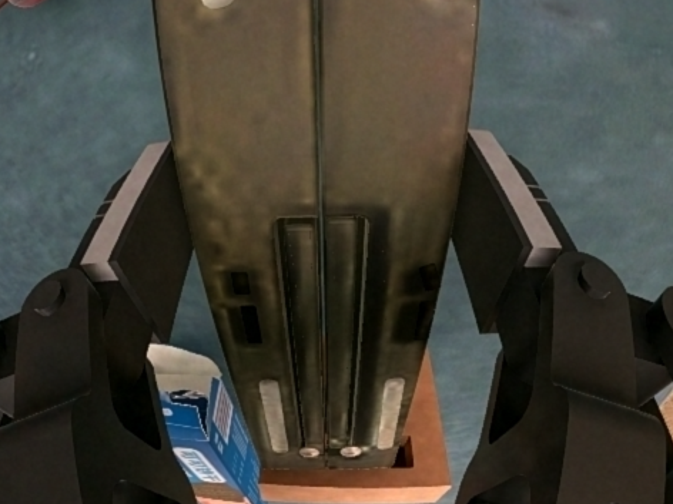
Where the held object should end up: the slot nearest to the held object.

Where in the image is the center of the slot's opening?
x=350, y=450
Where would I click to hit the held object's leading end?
x=326, y=454
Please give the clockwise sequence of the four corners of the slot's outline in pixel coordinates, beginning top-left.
x=287, y=431, x=410, y=435, x=414, y=467, x=285, y=465
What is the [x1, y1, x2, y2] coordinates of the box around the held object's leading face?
[260, 436, 393, 469]
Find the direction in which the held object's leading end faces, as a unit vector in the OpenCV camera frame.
[0.02, 0.75, 0.66]
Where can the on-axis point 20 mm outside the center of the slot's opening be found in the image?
x=357, y=430
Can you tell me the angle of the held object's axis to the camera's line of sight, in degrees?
27 degrees
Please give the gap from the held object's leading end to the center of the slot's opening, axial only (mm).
3.5 mm
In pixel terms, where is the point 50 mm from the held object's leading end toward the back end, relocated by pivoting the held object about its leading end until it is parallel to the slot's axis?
x=338, y=391
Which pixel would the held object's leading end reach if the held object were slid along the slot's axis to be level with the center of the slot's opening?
x=326, y=457
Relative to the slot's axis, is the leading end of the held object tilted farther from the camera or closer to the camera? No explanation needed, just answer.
Closer
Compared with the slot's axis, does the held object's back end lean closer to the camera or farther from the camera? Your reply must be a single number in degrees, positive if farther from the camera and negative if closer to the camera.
+2
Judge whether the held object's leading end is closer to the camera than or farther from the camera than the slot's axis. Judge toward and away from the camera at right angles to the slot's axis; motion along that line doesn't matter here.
Closer
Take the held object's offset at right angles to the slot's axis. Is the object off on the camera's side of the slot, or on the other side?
the camera's side
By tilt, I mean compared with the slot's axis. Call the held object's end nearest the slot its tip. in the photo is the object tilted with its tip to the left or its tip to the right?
right
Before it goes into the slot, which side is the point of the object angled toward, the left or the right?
It's angled toward the right.
